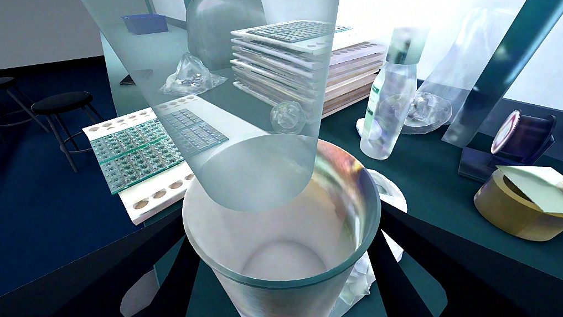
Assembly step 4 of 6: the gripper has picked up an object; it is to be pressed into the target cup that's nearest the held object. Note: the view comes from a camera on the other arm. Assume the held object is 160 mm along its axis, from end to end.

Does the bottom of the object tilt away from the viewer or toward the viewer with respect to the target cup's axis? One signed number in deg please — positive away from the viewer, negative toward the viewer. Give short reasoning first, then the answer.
If it were straight, the object would be seen about 50° from end-on
It's seen about 46° from end-on
Its top leans 50 - 46 = 4° toward the viewer, so its bottom points away from the viewer
So: 4

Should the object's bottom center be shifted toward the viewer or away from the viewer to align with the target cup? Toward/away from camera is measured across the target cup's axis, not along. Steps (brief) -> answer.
Bottom at (258, 163), target cup at (281, 184)
Gap along the axis ≈ 7.3 mm
Pushed straight in, it lands at (259, 174)
Its miss has a component of 11.0 px away from the viewer
Scale that way ≈ 1.46 px/mm
Offset = 11.0 / 1.46 = 7.5 mm
So: Toward
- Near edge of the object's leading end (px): (259, 211)
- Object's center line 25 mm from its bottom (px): (248, 118)
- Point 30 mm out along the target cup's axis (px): (279, 128)
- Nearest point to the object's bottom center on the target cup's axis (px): (281, 172)
